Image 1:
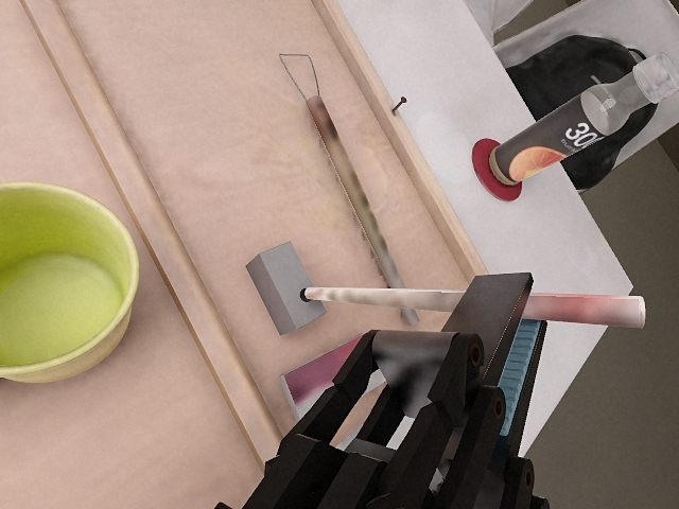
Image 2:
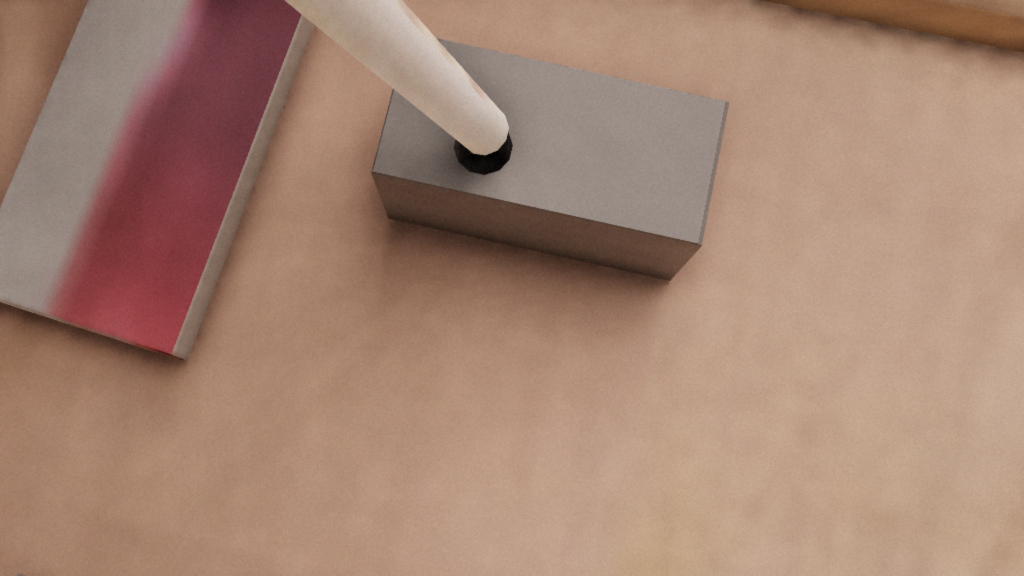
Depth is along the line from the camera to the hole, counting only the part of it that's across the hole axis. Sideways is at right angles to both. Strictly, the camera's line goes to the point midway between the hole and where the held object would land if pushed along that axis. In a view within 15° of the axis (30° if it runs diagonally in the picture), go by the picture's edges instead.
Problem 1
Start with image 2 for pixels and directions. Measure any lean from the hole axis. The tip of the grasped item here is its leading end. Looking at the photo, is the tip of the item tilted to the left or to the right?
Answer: To the right.
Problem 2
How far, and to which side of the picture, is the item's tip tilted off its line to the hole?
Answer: 19° to the right
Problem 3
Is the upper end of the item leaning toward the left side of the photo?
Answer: Yes
